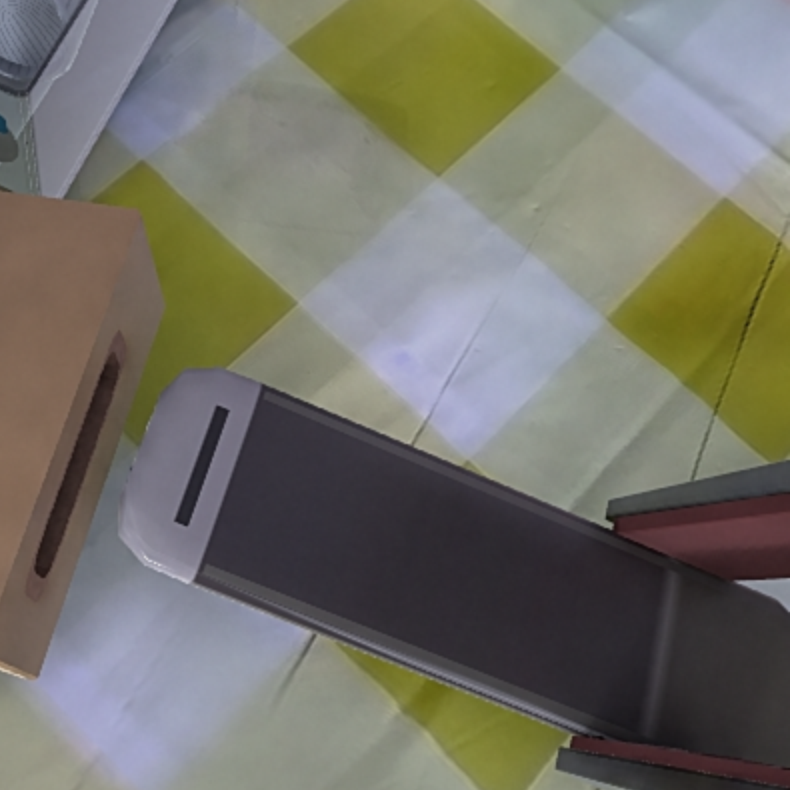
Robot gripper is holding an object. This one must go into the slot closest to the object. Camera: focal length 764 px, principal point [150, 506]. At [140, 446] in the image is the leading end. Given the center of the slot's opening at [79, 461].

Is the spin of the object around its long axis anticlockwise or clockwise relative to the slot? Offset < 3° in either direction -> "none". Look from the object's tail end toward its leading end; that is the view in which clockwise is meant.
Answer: none
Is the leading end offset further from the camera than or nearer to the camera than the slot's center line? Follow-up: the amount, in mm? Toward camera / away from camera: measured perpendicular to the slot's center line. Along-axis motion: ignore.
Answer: further, 9.6 mm
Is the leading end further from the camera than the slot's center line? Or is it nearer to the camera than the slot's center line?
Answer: further
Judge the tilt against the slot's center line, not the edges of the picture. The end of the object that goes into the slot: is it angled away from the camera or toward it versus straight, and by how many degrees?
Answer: Toward the camera, 18.8°
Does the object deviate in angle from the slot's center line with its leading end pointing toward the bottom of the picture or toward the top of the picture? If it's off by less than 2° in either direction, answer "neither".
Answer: up
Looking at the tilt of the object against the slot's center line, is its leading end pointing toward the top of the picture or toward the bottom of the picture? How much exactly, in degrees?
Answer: up, 9.5°
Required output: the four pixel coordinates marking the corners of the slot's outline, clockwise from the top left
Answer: [111, 344], [121, 369], [46, 582], [30, 568]
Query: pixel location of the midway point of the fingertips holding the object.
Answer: [637, 651]
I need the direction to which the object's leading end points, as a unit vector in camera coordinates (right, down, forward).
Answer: [-0.93, -0.37, -0.08]
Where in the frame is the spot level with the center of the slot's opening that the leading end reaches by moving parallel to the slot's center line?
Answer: [107, 438]
